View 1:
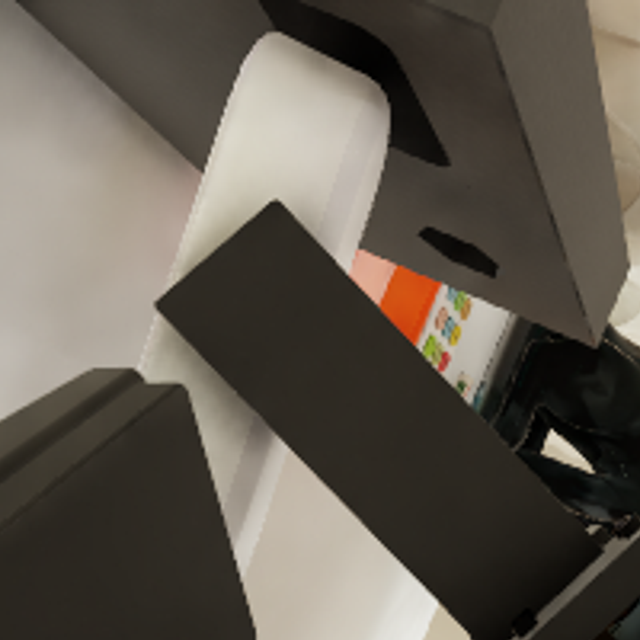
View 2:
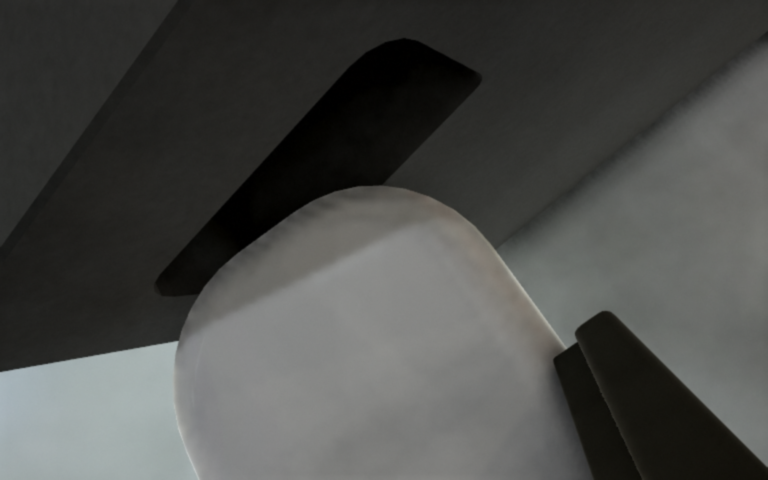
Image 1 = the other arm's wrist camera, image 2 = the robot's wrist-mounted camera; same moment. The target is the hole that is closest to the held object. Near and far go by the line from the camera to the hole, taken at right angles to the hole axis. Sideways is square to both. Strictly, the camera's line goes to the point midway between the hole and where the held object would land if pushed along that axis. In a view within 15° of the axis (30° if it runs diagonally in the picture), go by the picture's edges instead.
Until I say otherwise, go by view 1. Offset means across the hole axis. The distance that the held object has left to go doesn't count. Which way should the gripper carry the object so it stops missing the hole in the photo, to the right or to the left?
It should carry it to the right.
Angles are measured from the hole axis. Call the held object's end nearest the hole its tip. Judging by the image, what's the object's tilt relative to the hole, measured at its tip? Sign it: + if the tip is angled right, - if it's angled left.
-4°
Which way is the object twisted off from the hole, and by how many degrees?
Clockwise, 20°
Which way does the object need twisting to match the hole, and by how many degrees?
Counterclockwise, 20°
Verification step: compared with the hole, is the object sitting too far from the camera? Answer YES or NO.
NO
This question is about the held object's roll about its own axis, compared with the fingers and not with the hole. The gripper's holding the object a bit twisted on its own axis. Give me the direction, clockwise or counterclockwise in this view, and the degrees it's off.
Clockwise, 8°
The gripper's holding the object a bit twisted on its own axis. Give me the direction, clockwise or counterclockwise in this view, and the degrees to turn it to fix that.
Counterclockwise, 8°
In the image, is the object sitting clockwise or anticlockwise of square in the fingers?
clockwise
